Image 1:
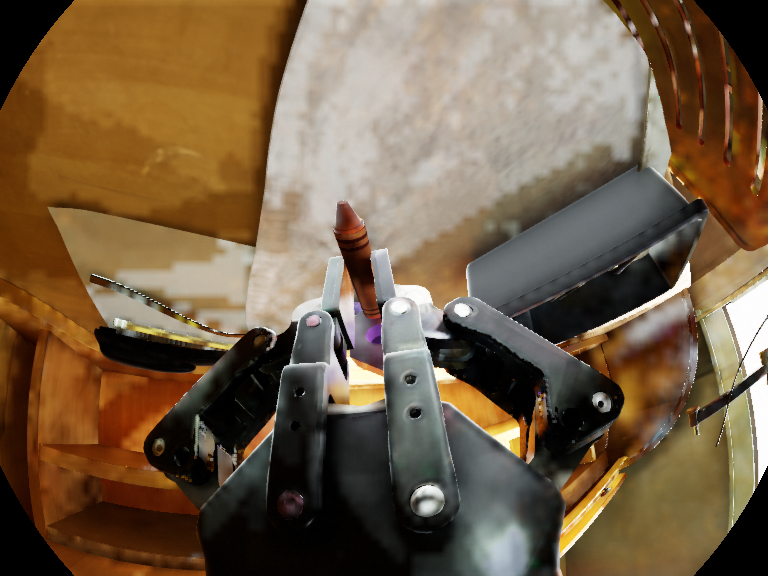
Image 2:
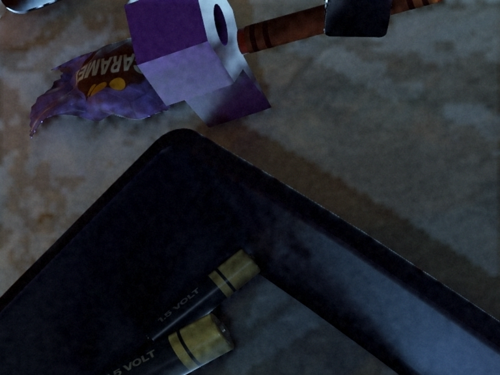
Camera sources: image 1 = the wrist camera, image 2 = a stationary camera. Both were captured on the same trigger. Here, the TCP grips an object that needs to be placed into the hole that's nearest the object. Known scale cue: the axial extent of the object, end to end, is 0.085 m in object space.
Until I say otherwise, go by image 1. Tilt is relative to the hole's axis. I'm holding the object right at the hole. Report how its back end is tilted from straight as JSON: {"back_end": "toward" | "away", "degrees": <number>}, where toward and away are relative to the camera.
{"back_end": "away", "degrees": 5}
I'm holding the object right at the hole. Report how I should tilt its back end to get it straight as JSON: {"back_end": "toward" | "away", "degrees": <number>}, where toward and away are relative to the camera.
{"back_end": "toward", "degrees": 5}
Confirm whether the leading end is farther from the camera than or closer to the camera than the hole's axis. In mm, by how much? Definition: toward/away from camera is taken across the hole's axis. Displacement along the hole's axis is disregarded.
Farther, 12 mm
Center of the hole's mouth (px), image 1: (381, 333)
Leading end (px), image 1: (374, 313)
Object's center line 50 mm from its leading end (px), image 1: (359, 261)
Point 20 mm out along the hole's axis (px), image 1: (377, 321)
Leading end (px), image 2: (239, 42)
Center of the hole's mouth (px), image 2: (220, 24)
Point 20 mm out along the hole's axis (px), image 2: (273, 6)
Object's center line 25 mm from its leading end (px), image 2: (305, 23)
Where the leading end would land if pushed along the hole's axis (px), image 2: (234, 43)
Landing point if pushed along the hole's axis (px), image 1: (375, 314)
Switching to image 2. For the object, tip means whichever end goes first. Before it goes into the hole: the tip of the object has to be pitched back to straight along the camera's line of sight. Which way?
Away from the lens
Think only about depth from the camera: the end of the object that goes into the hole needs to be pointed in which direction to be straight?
Away from the camera
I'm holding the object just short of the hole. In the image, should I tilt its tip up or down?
Down
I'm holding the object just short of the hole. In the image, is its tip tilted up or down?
Up
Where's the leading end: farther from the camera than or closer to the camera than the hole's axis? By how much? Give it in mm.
Farther, 9 mm
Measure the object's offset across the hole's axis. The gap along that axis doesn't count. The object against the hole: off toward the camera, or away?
away
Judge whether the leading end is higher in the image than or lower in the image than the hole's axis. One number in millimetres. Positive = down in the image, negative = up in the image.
8
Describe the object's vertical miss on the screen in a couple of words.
Too far down
